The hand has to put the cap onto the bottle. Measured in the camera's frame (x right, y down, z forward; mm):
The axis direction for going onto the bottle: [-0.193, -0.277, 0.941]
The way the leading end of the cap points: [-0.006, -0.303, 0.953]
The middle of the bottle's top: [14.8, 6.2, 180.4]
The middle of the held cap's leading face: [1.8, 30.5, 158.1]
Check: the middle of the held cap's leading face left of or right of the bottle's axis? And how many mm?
18 mm left
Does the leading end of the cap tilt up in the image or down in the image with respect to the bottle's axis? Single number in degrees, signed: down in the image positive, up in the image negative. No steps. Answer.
-1
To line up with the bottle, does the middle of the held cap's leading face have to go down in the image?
no
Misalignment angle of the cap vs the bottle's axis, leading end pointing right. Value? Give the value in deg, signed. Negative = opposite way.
11
